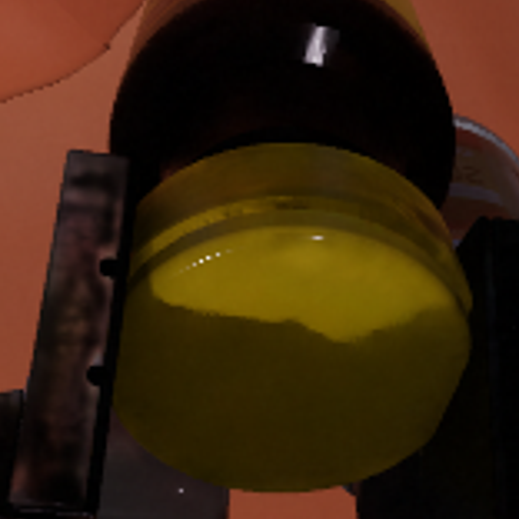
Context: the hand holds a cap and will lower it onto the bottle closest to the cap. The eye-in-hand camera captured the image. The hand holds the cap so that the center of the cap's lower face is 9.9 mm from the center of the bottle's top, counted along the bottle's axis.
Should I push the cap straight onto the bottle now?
No. Tilt the cap's tail end 9° closer to the camera, pivoting on its leading end. Then push it straight on.

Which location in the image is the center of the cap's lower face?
(283, 292)

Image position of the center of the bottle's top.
(285, 247)

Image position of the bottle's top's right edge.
(415, 243)

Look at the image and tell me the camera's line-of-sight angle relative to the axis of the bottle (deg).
29°

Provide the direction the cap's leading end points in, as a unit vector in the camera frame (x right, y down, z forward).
[-0.05, -0.67, 0.74]

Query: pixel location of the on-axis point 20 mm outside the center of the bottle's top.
(288, 339)

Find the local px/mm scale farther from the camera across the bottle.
7.2

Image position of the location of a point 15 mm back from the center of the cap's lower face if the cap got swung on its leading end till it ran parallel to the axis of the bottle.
(285, 368)

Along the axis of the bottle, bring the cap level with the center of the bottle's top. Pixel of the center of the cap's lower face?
(282, 249)
